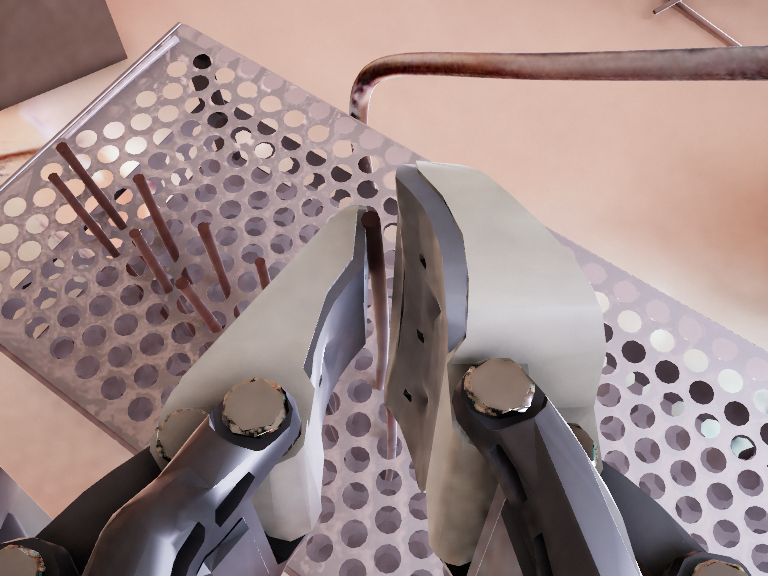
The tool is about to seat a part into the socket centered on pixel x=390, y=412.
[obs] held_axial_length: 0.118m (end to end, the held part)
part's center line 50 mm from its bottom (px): [377, 340]
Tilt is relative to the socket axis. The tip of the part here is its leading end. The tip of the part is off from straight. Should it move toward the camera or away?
toward
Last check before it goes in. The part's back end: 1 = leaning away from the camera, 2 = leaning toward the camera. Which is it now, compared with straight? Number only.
2
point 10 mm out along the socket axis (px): [390, 404]
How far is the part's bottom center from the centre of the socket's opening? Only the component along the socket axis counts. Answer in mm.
Unclear from nearly end-on: probably 0 to 12 mm. A side view would settle it.
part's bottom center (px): [379, 386]
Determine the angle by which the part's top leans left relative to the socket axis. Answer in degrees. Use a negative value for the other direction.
0.4
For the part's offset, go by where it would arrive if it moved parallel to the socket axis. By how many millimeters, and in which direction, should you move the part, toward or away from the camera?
8.2 mm toward the camera
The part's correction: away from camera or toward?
Toward the camera.
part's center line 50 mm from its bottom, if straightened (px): [378, 330]
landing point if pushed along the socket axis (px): [380, 387]
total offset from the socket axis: 8.9 mm
